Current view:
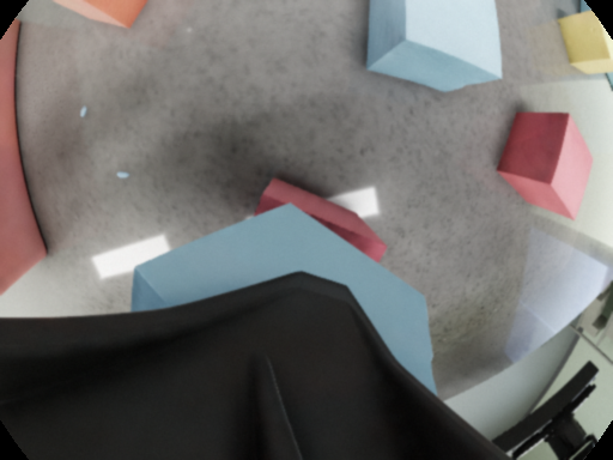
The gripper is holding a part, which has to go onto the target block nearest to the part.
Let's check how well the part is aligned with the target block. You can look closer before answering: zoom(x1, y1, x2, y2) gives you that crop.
zoom(110, 90, 480, 460)
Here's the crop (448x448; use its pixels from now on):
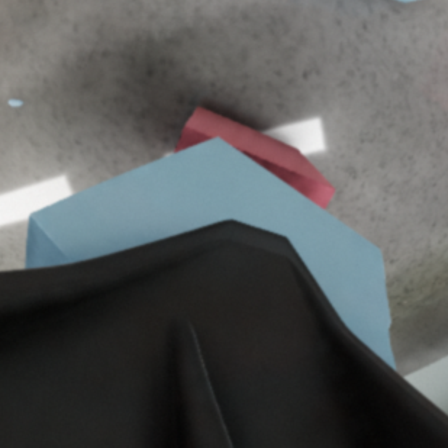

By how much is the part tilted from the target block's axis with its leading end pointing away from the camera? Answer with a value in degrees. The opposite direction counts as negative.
+7

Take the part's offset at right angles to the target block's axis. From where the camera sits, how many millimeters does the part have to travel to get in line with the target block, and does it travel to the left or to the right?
4.7 mm, to the left

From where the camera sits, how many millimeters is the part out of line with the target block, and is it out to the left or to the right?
4.7 mm, to the right

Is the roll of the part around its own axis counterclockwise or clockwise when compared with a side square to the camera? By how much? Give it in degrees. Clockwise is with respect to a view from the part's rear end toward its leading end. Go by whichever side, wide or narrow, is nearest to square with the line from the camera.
5 deg clockwise

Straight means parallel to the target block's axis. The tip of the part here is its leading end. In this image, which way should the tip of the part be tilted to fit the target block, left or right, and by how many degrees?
Left, 23 degrees

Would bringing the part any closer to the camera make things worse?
No

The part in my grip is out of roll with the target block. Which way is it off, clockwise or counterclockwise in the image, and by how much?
Clockwise, by 6°.

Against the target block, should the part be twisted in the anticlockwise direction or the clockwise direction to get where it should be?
anticlockwise

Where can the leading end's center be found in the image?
(247, 263)

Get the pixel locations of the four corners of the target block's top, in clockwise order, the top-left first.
(183, 123), (337, 189), (265, 303), (132, 260)

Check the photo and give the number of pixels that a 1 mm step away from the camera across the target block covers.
2.3

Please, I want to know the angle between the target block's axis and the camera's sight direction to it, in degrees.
30

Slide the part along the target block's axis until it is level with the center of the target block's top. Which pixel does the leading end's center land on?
(243, 234)
